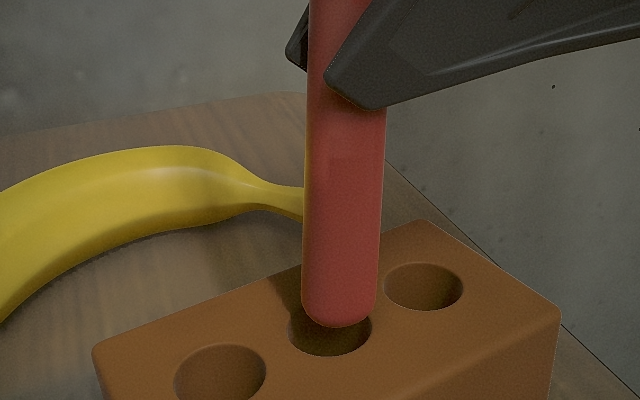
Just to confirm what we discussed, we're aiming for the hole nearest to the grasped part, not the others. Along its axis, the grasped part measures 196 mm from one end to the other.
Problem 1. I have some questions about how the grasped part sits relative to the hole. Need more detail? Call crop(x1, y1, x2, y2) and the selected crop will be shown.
crop(130, 10, 520, 400)
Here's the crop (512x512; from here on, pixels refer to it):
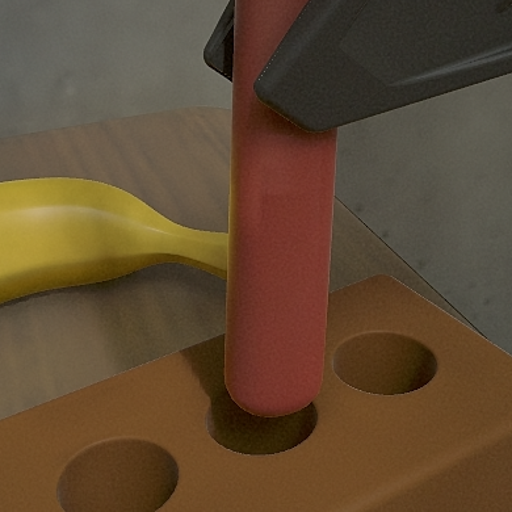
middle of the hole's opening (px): (260, 415)
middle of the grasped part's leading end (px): (272, 403)
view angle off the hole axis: 50°
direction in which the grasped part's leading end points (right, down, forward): [0.00, 0.89, 0.45]
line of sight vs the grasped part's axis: 53°
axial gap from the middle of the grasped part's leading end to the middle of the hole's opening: 2.3 mm
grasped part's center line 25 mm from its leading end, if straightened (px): (267, 284)
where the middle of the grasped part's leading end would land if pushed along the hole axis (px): (272, 413)
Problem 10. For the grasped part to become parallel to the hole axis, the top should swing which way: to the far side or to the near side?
near side
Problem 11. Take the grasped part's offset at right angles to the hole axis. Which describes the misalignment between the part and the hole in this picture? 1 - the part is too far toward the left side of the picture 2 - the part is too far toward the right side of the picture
2
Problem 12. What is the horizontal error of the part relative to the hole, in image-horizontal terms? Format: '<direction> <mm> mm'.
right 2.1 mm
